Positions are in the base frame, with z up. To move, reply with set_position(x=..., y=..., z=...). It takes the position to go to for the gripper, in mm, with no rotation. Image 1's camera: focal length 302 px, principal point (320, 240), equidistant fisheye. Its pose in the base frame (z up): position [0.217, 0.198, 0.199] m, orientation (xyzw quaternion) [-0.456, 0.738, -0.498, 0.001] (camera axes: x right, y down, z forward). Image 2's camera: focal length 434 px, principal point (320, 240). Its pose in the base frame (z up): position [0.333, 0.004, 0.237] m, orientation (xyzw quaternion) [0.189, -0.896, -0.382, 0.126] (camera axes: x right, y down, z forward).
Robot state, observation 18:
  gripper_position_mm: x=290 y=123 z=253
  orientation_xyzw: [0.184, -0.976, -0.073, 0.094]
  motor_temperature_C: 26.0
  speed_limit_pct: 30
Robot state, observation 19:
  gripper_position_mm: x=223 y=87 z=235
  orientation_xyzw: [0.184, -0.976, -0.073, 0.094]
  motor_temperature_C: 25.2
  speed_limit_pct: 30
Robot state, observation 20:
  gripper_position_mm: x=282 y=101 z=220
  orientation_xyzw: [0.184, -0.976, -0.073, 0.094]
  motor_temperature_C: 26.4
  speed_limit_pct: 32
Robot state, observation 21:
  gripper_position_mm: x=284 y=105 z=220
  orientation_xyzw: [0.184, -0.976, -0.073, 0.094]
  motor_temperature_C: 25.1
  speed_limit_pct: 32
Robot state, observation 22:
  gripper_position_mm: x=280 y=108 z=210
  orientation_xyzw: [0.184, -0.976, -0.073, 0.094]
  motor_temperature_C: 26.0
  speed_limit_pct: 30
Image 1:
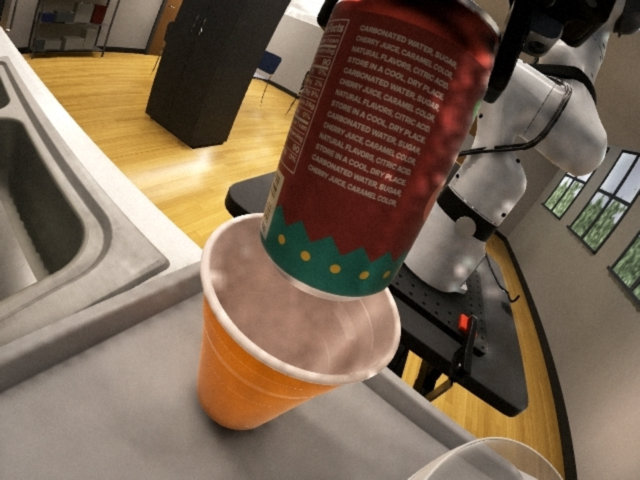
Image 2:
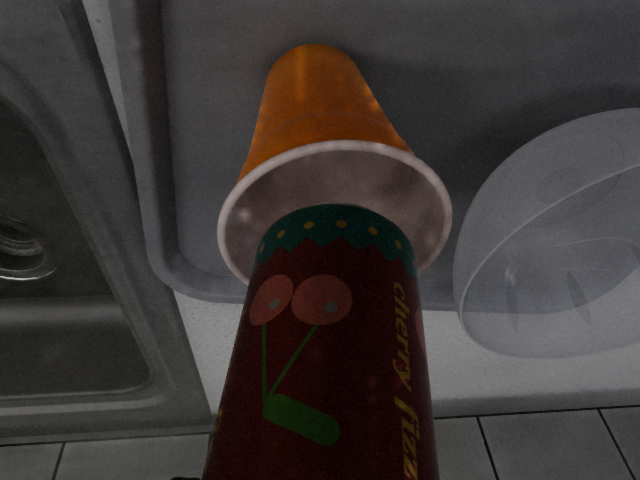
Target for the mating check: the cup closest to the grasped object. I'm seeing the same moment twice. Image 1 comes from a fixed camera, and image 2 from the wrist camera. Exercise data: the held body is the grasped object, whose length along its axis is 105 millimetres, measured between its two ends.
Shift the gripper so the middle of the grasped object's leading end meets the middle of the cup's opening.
set_position(x=277, y=112, z=203)

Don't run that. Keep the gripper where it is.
set_position(x=280, y=108, z=210)
